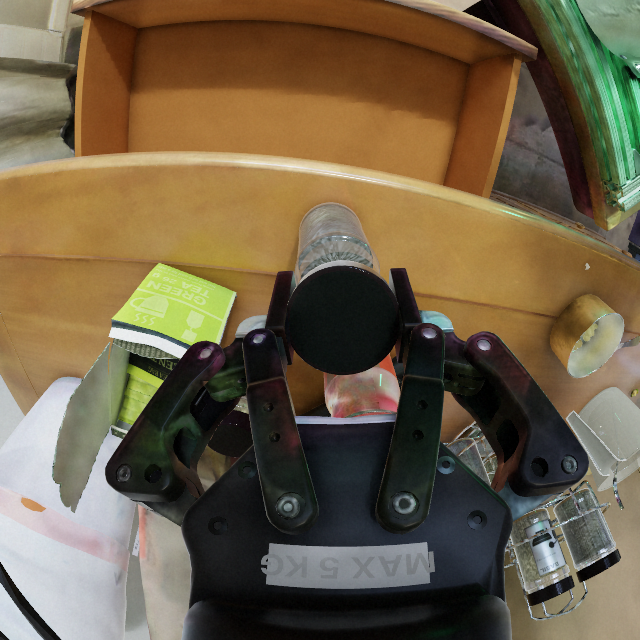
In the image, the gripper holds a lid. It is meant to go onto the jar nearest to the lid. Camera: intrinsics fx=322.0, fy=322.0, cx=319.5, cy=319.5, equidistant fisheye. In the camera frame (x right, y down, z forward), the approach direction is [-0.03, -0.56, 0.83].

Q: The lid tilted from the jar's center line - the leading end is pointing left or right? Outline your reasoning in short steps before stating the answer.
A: Leading end at x=342, y=313
10 mm back along its center line: x=342, y=321
If it were straight, that would be at x=345, y=327
The difference has a component of 1.2 px left
At about 2.58 px/mm, that's 1.2 / 2.58 = 0.5 mm
Its rear end leans asin(0.5 / 10) = 3° that way, so its leading end points right
So: right

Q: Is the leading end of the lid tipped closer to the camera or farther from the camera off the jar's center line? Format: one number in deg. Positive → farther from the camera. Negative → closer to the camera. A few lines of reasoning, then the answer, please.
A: Leading end at x=342, y=313
10 mm back along its center line: x=342, y=321
If it were straight, that would be at x=345, y=327
The difference has a component of 5.6 px closer to the camera
At about 2.11 px/mm, that's 5.6 / 2.11 = 2.7 mm
Its rear end leans asin(2.7 / 10) = 16° that way, so its leading end points farther from the camera
So: 16

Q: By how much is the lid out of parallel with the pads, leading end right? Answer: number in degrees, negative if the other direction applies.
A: 0

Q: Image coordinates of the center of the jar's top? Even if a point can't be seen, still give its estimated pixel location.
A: x=338, y=277

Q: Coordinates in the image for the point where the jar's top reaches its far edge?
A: x=343, y=313

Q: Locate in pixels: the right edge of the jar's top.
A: x=380, y=270

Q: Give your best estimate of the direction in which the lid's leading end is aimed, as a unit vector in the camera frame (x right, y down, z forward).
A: [0.07, -0.33, 0.94]

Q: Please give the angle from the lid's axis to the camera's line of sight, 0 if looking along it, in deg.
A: 18°

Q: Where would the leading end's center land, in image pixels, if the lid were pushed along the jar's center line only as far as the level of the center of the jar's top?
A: x=337, y=277
